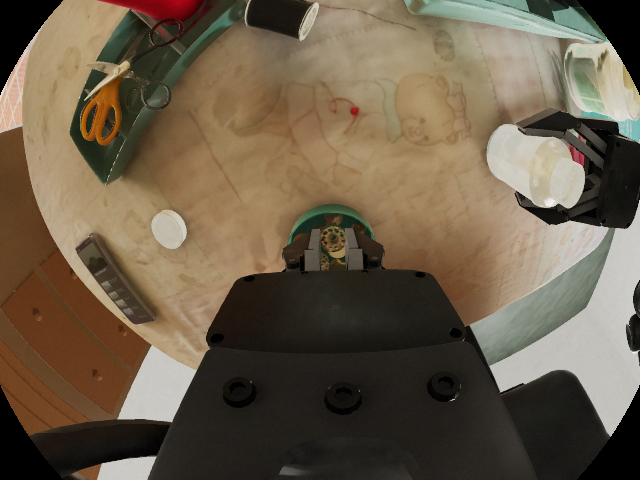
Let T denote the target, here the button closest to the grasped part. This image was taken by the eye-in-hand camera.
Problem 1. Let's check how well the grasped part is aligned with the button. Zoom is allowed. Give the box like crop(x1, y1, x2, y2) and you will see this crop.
crop(290, 190, 390, 290)
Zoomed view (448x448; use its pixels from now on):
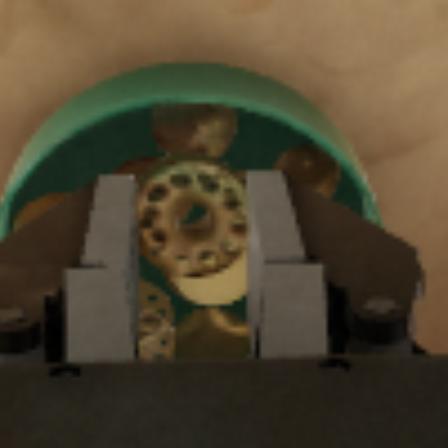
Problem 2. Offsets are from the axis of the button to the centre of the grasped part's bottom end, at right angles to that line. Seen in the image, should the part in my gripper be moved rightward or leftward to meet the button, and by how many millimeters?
Rightward, 2 mm
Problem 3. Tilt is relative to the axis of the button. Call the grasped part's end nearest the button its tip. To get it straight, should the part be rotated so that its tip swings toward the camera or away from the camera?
Toward the camera
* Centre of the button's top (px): [194, 127]
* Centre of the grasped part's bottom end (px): [190, 206]
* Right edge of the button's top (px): [237, 123]
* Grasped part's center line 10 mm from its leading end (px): [190, 221]
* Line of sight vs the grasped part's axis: 14.4°
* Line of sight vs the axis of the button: 25.6°
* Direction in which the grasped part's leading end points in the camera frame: [0.04, -0.26, 0.96]
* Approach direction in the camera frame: [0.01, -0.51, 0.86]
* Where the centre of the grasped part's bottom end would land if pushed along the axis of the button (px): [184, 124]
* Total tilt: 15.4°
